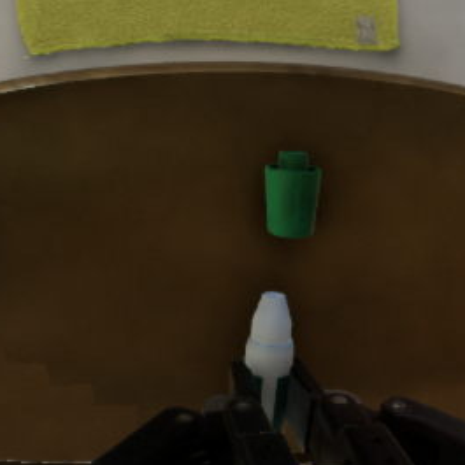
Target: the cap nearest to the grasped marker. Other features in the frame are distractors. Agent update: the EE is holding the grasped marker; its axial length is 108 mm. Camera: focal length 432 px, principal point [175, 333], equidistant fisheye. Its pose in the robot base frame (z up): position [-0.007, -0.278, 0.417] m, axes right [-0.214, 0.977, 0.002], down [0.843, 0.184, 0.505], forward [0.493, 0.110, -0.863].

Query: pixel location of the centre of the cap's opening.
[290, 231]
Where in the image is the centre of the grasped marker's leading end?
[273, 294]
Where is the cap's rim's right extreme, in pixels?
[310, 232]
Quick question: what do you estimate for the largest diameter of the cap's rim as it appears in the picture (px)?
41
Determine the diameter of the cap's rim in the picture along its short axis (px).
11
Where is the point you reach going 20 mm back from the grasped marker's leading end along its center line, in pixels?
[269, 347]
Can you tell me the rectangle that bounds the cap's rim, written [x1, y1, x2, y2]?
[269, 225, 310, 237]
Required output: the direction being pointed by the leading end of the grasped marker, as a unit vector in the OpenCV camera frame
[0.00, -0.93, -0.36]
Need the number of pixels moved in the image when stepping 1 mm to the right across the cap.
2.8
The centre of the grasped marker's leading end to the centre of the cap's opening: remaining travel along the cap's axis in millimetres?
21.1 mm
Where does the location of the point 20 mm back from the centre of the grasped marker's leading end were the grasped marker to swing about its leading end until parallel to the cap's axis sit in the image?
[269, 343]
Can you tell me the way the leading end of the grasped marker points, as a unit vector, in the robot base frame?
[-0.96, -0.22, -0.16]
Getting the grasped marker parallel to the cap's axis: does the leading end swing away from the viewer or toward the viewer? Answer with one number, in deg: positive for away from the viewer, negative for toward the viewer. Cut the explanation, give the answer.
-9
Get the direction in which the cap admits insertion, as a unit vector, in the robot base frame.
[-0.97, -0.25, 0.00]
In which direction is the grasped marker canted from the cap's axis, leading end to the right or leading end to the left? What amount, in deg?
0°
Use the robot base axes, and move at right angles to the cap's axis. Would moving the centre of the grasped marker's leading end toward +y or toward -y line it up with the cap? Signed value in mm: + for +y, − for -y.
6.3
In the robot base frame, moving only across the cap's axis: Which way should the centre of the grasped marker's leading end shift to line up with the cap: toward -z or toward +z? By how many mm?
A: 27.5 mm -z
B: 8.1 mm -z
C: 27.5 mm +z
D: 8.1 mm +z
B
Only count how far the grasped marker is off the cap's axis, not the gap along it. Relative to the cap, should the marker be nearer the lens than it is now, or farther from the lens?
Farther
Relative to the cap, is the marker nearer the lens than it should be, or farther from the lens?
Nearer
